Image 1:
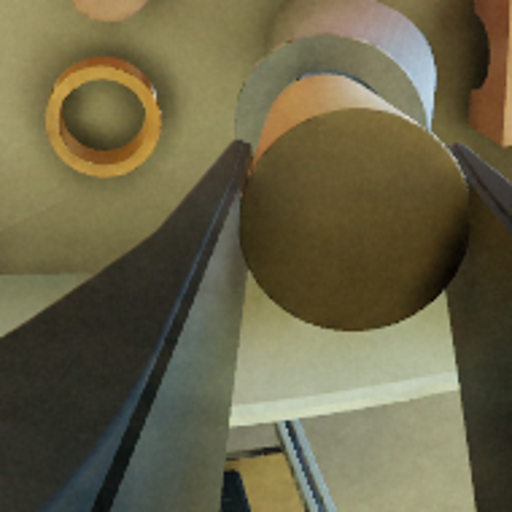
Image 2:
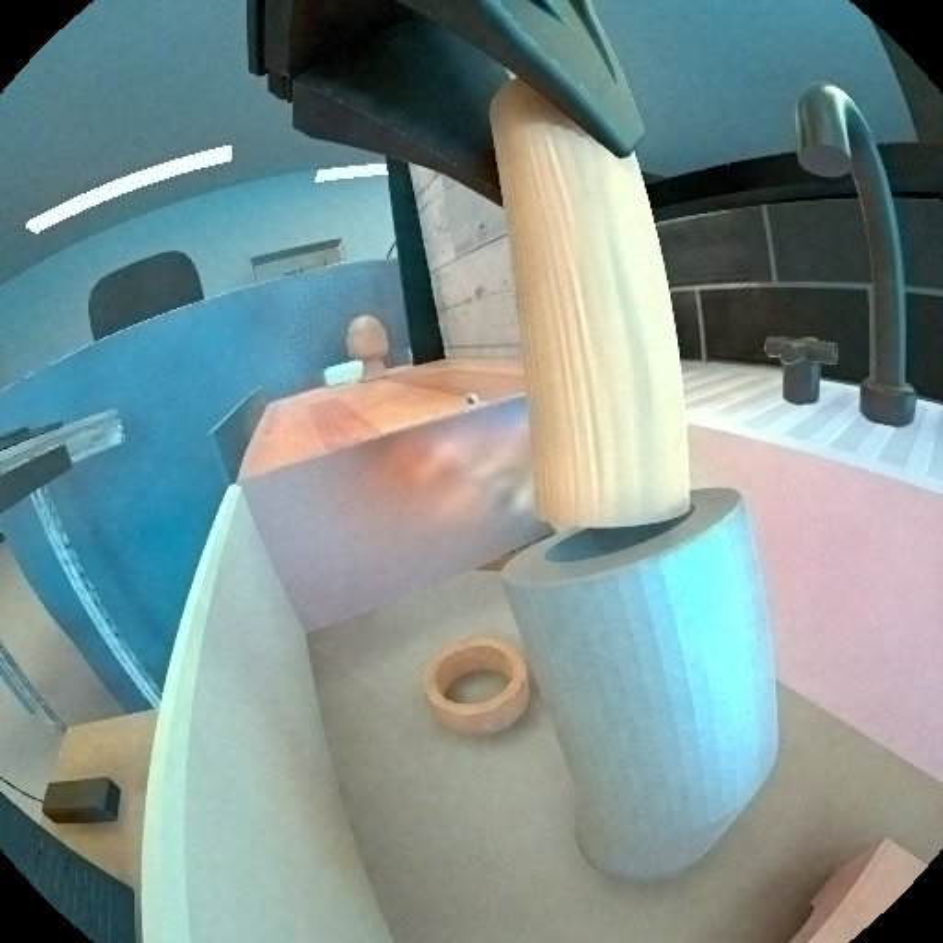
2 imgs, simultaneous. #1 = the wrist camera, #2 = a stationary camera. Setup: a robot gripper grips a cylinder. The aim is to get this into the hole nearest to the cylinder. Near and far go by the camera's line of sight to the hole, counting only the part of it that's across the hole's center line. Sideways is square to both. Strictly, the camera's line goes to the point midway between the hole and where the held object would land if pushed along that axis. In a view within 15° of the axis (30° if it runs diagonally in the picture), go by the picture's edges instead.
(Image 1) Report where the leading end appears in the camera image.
(325, 135)
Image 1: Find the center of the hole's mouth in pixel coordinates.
(329, 130)
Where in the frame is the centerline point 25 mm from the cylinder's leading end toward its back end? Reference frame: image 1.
(330, 150)
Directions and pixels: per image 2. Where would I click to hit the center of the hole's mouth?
(619, 530)
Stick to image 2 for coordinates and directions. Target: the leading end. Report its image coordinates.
(612, 509)
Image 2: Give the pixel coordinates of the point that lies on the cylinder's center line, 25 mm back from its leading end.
(603, 376)
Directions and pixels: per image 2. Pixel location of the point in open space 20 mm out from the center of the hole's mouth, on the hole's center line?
(585, 430)
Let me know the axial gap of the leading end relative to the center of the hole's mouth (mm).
4.2
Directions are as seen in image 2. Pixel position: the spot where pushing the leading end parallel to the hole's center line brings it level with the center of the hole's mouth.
(619, 530)
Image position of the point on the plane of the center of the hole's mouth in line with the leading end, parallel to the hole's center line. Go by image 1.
(328, 130)
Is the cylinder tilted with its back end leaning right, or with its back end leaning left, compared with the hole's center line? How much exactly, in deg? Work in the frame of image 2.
16 degrees right
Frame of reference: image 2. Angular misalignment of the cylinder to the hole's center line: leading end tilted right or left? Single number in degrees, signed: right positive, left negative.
-16
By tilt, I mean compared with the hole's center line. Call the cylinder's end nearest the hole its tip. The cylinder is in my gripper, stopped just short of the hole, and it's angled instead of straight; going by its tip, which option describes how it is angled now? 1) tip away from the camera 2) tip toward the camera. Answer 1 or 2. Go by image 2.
1
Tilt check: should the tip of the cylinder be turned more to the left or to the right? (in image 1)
right
